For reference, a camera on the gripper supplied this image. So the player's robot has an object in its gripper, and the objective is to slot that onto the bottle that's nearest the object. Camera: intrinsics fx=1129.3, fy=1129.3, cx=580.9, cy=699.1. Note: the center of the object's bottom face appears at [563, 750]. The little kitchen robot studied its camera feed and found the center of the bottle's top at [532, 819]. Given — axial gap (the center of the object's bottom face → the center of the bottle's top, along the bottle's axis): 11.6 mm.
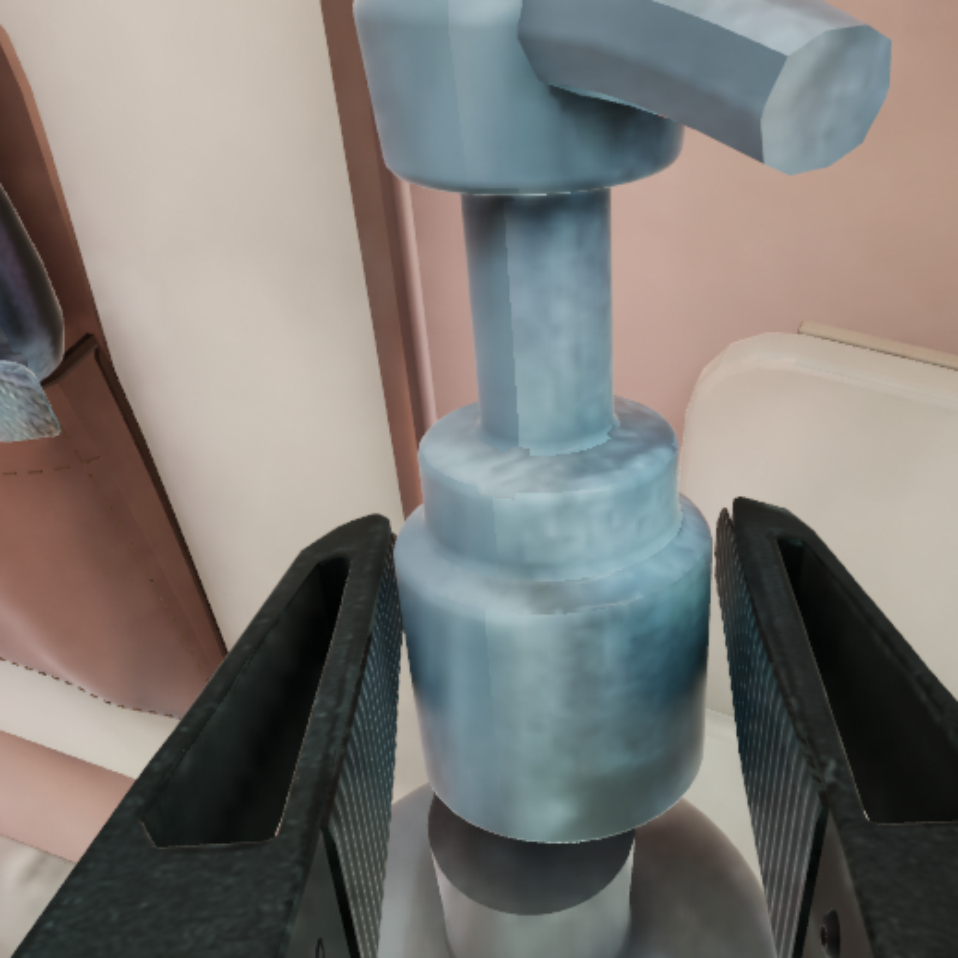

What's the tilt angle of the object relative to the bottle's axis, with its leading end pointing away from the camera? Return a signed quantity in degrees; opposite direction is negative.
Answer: -18

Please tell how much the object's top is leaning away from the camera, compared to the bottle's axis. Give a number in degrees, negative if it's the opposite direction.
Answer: 18

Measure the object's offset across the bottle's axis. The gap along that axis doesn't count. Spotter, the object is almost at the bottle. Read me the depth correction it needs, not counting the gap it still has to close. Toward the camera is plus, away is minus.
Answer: +2 mm

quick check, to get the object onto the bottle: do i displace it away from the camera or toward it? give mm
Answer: toward the camera, 2 mm

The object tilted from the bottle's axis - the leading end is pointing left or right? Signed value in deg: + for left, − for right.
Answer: -1
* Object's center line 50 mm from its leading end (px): [539, 264]
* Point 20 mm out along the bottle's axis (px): [526, 719]
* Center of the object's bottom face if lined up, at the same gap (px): [529, 764]
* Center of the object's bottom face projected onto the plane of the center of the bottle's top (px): [564, 805]
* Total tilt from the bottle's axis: 18°
